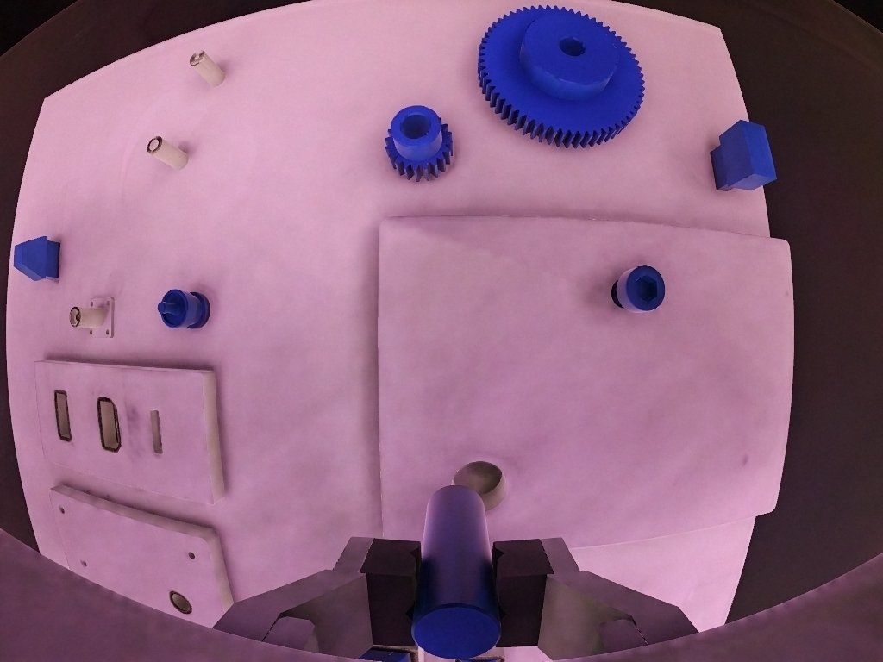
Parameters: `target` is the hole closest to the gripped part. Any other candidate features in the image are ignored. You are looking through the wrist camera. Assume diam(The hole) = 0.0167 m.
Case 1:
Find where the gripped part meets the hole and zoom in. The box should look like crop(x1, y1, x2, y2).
crop(310, 382, 590, 662)
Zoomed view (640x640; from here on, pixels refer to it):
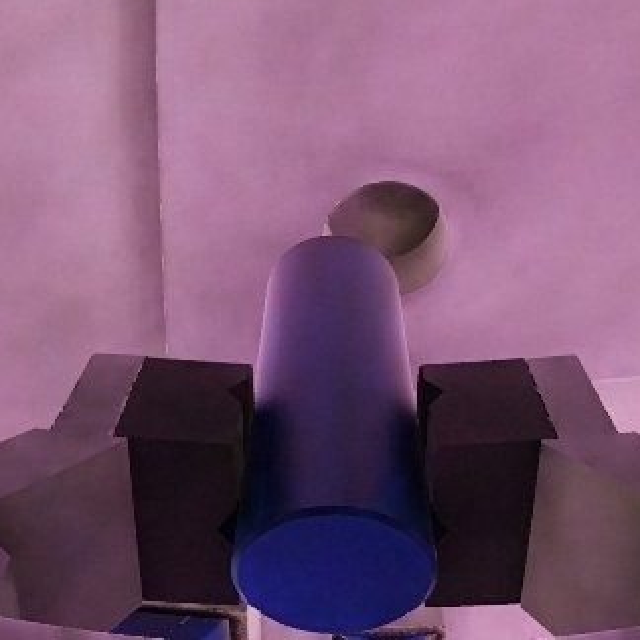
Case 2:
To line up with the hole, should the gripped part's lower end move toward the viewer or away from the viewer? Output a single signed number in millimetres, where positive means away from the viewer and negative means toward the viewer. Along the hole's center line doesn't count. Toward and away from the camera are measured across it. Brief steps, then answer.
Leading end at (332, 290), hole at (386, 240)
Gap along the axis ≈ 10.7 mm
Pushed straight in, it lands at (333, 258)
Its miss has a component of 13.6 px away from the viewer
Scale that way ≈ 6.8 px/mm
Offset = 13.6 / 6.8 = 2.0 mm
=> -2.0
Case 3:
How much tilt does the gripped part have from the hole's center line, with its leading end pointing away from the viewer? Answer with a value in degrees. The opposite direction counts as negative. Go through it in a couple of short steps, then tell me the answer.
Leading end at (332, 290)
30 mm back along its center line: (333, 438)
If it were straight, that would be at (331, 418)
The difference has a component of 21.0 px away from the viewer
At about 8.49 px/mm, that's 21.0 / 8.49 = 2.5 mm
Its back end leans asin(2.5 / 30) = 5° that way, so its leading end points toward the viewer
=> -5
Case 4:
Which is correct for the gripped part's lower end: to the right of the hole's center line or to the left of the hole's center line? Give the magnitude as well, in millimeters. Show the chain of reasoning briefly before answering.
Leading end at (332, 290), hole at (386, 240)
Gap along the axis ≈ 10.7 mm
Pushed straight in, it lands at (333, 258)
Its miss has a component of 54.6 px to the left
Scale that way ≈ 7.55 px/mm
Offset = 54.6 / 7.55 = 7.2 mm
=> 7.2 mm left
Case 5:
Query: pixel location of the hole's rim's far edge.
(389, 297)
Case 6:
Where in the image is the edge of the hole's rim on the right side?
(450, 235)
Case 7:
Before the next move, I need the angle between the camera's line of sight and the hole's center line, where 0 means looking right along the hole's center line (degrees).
22
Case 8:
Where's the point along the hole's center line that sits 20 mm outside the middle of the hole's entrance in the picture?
(395, 303)
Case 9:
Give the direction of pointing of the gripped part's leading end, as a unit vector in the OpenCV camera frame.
[0.03, -0.08, 1.00]
